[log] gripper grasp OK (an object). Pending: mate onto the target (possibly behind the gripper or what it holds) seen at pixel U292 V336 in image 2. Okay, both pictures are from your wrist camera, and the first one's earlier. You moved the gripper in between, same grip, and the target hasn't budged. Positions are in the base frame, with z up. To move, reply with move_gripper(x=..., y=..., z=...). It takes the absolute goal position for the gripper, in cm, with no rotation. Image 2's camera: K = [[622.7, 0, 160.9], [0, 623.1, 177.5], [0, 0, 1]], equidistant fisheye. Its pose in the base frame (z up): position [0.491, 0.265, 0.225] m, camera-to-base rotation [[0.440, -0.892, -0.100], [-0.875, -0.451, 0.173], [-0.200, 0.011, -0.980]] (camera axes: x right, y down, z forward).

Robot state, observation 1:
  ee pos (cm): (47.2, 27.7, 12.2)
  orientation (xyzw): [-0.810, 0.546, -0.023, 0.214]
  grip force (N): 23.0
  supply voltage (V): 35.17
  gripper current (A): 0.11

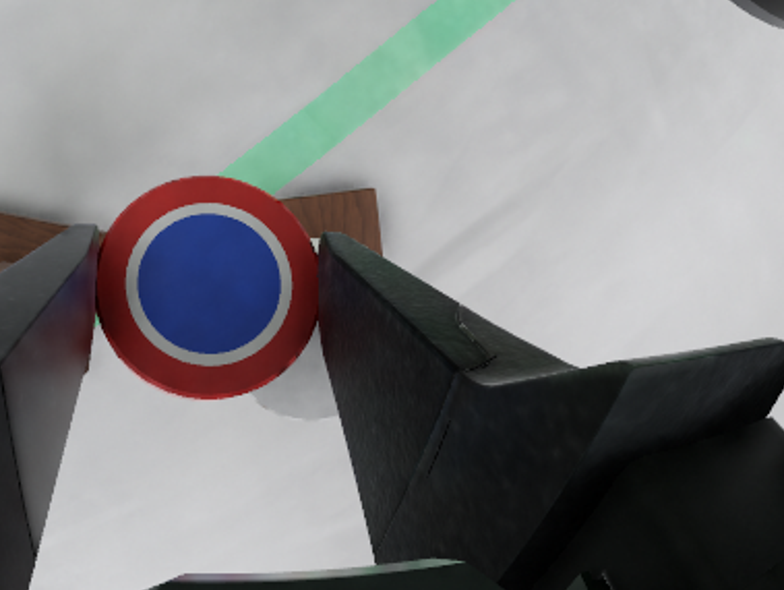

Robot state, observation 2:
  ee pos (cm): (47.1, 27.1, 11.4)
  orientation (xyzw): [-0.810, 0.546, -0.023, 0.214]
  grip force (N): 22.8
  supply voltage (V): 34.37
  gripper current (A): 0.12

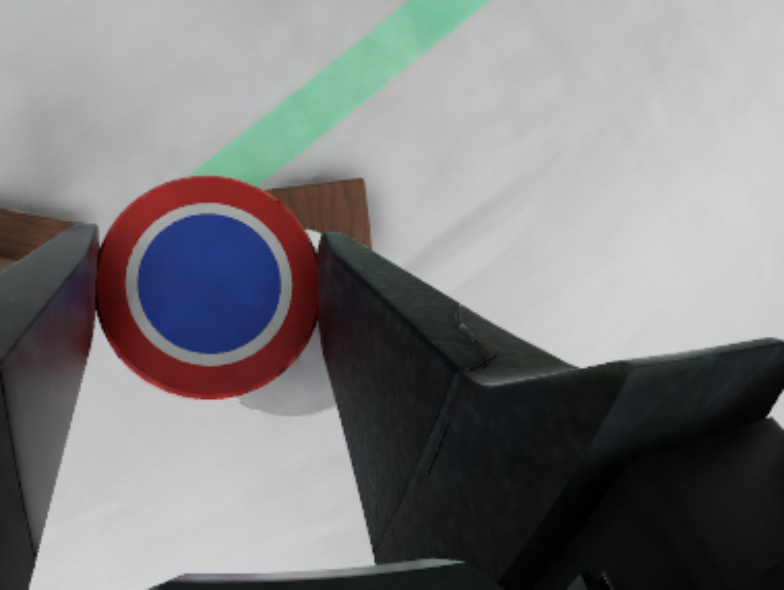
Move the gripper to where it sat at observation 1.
move_gripper(x=47.2, y=27.7, z=12.2)

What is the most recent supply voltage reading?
34.37 V

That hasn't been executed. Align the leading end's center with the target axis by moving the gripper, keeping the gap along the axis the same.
move_gripper(x=46.8, y=25.0, z=11.4)
